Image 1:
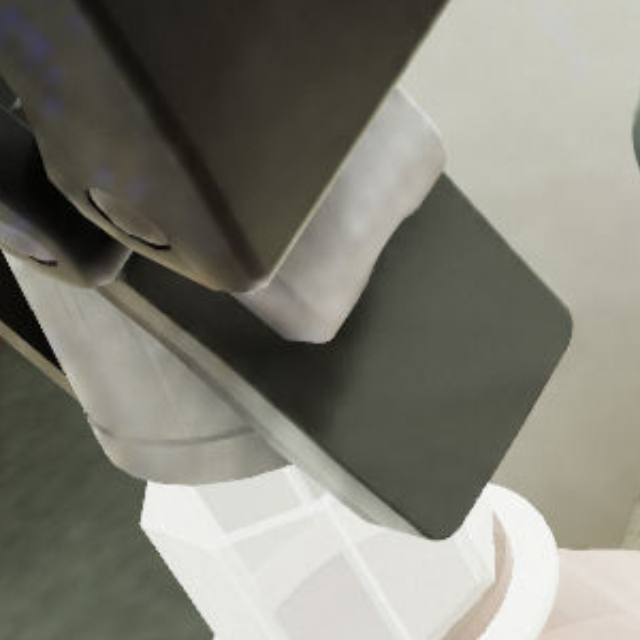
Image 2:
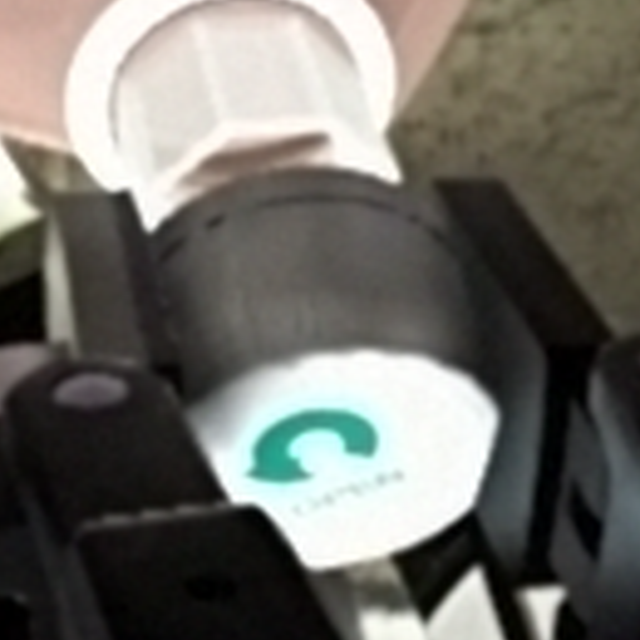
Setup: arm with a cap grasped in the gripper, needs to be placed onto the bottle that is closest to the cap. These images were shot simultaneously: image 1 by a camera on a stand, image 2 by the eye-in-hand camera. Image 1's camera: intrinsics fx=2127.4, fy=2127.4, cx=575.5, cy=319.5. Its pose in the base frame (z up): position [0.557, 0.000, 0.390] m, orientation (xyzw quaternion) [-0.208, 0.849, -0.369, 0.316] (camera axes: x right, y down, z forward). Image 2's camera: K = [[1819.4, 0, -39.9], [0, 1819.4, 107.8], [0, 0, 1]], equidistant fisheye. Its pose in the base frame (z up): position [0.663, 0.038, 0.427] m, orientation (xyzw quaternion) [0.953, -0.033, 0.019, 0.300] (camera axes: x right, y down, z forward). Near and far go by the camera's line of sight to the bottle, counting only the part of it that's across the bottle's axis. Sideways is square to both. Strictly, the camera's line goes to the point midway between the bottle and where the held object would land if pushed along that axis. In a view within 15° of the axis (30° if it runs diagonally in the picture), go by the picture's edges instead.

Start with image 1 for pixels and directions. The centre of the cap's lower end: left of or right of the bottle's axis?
Right
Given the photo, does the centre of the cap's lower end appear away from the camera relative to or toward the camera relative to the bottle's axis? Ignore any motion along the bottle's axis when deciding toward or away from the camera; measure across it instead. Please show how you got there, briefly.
Image 1: leading end at (280, 363), bottle at (275, 437)
Image 2: leading end at (289, 291), bottle at (269, 227)
Let g be the gap along the axis, d the offset away from image 1's camera, and s the offset to the right in image 1
s ≈ 3.5 mm
In image 1 it looks 4.9 mm out along the axis: 0.86 g + 0.51 d - 0.01 s = 4.9
In image 2 it looks 0.0 mm across the axis (right is positive): 0.74 d - 0.67 s = 0.0
Solving: g = 3.9 mm, d = 3.2 mm
So: Away
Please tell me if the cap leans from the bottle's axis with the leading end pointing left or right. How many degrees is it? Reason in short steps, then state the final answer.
Leading end at (280, 363)
10 mm back along its center line: (234, 263)
If it were straight, that would be at (222, 269)
The difference has a component of 13.3 px right
At about 12.68 px/mm, that's 13.3 / 12.68 = 1.0 mm
Its back end leans asin(1.0 / 10) = 6° that way, so its leading end points left
So: 6° left
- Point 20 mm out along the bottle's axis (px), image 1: (155, 247)
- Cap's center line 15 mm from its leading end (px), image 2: (313, 417)
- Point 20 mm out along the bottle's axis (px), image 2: (314, 377)
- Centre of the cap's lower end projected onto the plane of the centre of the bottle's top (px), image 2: (281, 264)
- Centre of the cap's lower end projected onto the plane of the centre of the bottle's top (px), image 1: (301, 398)
